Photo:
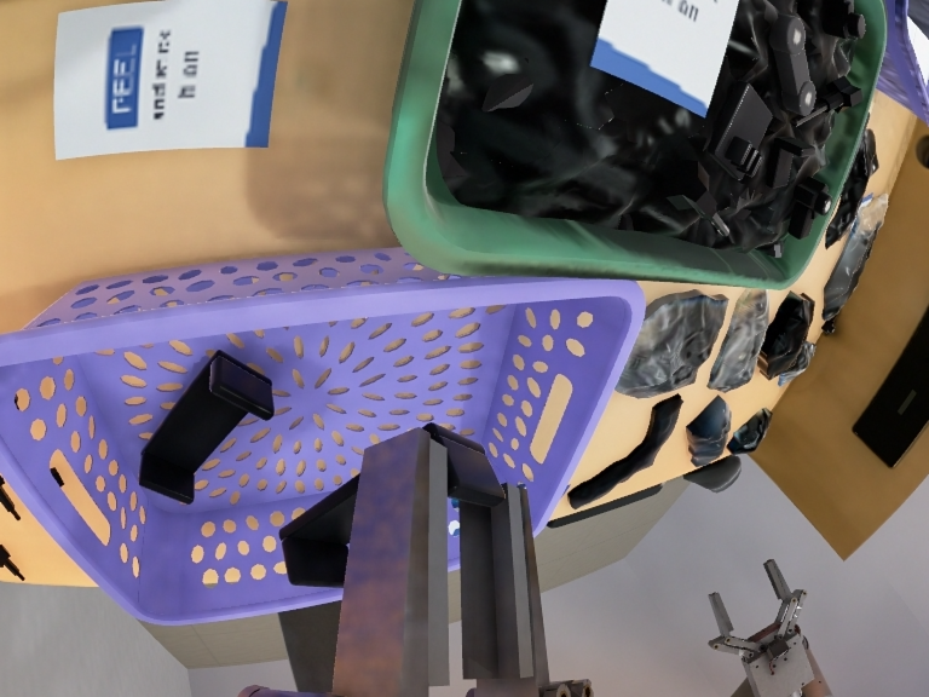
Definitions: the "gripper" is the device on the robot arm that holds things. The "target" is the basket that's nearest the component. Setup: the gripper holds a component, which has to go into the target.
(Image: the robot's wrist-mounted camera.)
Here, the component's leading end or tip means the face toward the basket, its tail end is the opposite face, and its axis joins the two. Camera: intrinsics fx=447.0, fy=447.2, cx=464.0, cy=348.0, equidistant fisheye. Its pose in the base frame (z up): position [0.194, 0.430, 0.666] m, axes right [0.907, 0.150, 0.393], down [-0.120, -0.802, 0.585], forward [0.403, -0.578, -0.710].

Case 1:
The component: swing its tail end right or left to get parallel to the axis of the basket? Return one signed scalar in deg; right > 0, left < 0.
+2

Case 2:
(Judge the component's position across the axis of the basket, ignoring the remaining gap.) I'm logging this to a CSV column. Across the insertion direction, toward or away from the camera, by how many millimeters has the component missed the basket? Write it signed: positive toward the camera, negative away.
18

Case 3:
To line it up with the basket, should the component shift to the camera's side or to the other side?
the other side

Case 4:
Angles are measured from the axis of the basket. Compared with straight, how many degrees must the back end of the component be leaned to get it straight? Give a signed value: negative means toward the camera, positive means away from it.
-8°

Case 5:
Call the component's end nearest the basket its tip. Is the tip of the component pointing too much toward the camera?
Yes

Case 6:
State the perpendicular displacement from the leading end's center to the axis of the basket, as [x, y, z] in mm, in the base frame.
[-12.9, -19.7, 0.0]

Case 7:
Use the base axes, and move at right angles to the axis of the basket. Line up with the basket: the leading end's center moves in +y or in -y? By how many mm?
20 mm -y

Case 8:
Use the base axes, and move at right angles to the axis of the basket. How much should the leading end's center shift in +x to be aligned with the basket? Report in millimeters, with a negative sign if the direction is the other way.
-13

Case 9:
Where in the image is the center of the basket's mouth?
x=335, y=511

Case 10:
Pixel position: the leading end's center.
x=373, y=491

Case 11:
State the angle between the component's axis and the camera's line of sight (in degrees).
64

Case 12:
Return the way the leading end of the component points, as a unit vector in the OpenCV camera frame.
[-0.36, -0.69, 0.63]

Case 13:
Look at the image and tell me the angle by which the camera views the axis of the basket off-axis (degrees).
57

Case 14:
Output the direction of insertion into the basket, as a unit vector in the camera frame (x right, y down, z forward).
[-0.39, -0.58, 0.71]

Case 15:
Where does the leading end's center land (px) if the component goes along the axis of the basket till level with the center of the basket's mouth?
x=368, y=474
